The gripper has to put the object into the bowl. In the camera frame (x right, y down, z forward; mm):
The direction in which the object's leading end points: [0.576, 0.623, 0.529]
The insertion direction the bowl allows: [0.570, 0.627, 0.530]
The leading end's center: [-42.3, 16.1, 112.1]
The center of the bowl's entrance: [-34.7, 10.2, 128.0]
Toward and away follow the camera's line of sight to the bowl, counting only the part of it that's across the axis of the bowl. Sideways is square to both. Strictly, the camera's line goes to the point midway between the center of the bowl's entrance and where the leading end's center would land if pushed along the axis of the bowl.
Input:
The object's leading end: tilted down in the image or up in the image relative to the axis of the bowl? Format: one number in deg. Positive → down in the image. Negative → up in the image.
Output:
0

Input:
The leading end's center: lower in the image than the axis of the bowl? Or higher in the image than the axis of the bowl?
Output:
Lower

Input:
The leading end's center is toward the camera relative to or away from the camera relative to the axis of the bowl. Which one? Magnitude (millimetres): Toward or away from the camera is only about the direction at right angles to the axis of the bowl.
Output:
9 mm toward
